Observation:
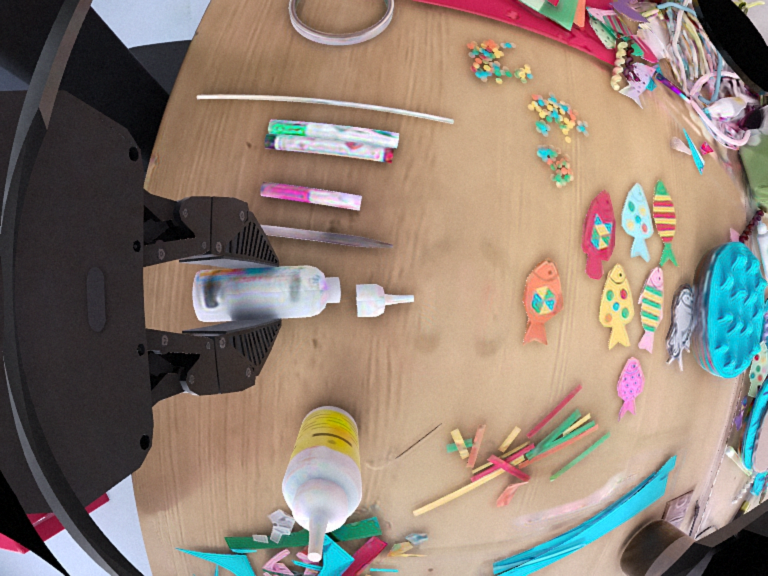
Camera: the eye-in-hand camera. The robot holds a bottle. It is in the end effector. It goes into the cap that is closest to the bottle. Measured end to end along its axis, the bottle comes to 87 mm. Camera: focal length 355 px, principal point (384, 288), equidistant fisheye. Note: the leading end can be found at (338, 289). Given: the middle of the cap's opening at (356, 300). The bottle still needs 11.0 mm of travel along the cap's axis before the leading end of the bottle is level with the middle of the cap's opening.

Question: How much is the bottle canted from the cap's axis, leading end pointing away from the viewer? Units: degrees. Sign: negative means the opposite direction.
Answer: +10
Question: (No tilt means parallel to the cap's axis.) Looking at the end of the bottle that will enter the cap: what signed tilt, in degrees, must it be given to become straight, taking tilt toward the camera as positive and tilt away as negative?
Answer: 10°
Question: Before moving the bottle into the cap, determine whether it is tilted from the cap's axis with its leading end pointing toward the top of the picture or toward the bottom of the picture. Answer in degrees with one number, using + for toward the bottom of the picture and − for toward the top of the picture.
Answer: -1
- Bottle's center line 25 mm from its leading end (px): (297, 291)
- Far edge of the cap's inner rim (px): (356, 300)
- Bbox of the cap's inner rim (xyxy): [356, 287, 357, 314]
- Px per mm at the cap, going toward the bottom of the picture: 1.6
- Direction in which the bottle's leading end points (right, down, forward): [0.96, -0.04, 0.27]
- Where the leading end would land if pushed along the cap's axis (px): (356, 289)
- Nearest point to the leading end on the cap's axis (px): (339, 301)
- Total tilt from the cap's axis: 10 degrees
